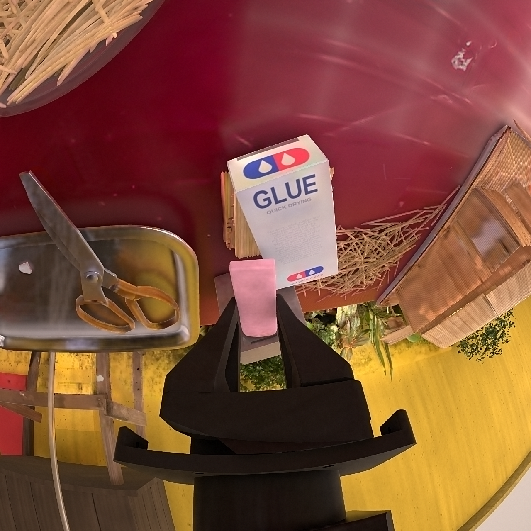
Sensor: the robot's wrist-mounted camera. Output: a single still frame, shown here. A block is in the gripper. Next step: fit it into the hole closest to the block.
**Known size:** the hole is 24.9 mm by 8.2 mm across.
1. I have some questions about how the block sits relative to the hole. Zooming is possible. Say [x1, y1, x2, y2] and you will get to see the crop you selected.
[190, 240, 310, 360]
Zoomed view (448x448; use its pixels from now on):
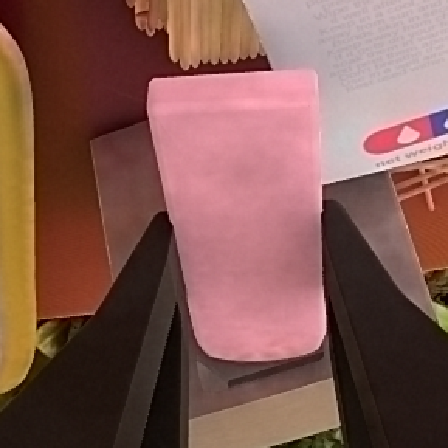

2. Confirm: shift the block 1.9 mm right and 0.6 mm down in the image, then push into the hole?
No. That move goes the wrong way. Swing the block's tail end 10.4° left and 16.8° down in the image, pivoting on its leading end. Turn it 9.4° counterclockwise, as seen from its tail end. Shift the block 1.9 mm left and 0.6 mm down in the image. Then guide it straight in.

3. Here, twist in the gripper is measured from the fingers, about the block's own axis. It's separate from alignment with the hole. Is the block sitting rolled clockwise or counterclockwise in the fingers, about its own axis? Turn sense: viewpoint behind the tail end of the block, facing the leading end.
Clockwise
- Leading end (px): (263, 348)
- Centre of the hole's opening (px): (259, 357)
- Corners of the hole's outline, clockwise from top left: (194, 356), (316, 319), (326, 358), (203, 395)
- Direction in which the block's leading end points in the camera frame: [0.05, 0.73, 0.68]
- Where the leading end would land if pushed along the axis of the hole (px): (269, 354)
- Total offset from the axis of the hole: 2.0 mm
